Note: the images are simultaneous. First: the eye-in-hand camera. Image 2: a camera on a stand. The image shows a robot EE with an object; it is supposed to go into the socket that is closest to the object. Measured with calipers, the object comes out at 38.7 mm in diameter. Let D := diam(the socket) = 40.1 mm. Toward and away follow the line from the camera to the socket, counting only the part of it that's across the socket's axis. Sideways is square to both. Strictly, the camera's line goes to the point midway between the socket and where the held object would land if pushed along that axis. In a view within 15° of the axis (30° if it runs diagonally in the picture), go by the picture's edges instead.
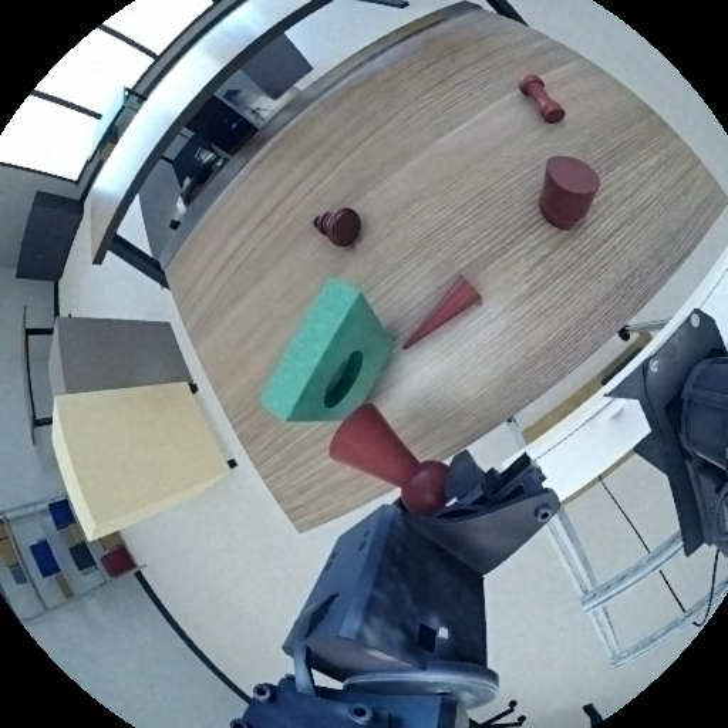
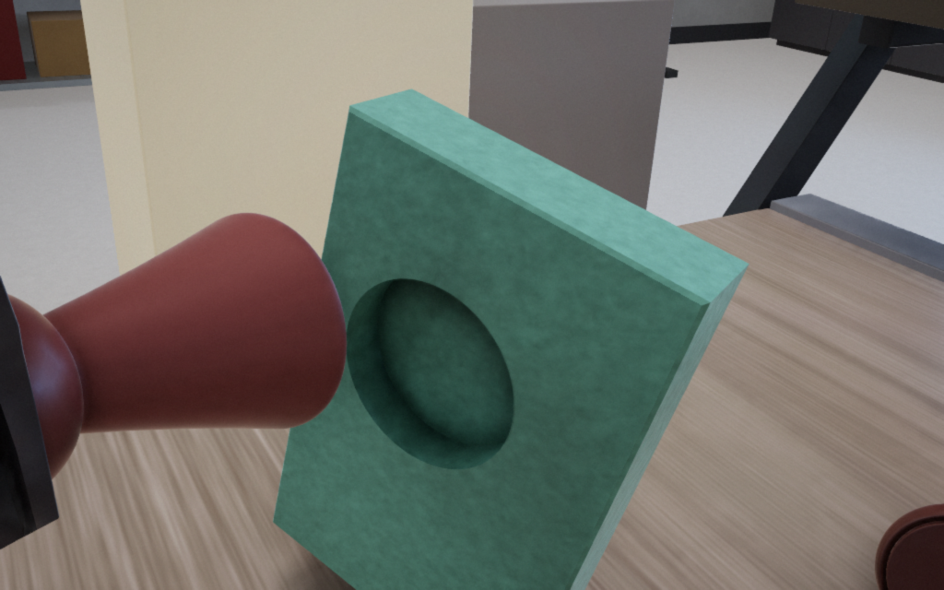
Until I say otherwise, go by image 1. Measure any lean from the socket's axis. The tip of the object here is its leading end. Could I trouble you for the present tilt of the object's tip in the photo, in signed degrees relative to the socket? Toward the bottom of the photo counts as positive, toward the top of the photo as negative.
-4°
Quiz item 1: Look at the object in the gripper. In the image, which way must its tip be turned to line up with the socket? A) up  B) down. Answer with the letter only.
B
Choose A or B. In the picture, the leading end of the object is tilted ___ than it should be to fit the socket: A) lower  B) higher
B
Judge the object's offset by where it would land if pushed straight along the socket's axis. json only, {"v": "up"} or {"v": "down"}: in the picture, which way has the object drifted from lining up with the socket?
{"v": "down"}
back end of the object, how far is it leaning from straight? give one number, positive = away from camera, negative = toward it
-7°
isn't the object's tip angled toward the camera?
no
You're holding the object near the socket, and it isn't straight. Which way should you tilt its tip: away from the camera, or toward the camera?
toward
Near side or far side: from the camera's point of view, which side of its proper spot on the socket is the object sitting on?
Near side
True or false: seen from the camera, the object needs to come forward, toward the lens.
False
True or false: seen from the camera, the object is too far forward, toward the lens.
True
